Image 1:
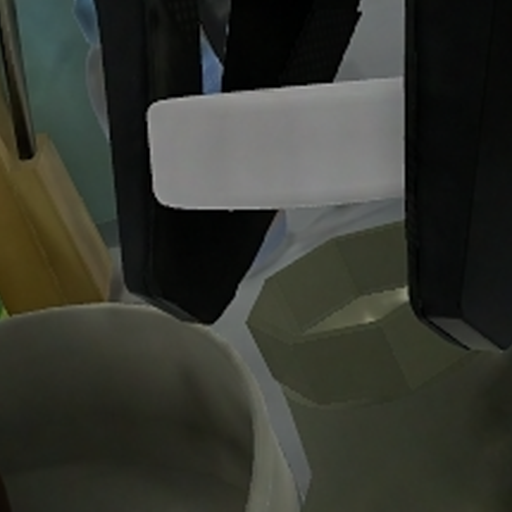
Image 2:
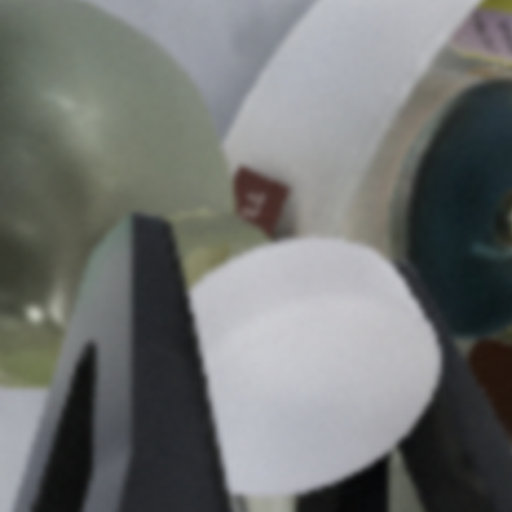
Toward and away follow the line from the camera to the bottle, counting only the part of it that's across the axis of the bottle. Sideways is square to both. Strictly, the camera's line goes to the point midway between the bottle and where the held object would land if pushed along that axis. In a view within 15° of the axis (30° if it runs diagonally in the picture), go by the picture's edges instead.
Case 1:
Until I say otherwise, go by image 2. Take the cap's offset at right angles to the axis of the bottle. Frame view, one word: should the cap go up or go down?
down
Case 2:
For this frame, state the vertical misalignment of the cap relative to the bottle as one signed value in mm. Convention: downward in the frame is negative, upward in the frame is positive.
+2.4 mm
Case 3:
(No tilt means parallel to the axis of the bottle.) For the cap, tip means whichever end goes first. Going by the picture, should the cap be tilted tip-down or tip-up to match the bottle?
tip-down
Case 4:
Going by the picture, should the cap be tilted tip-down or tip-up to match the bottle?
tip-down
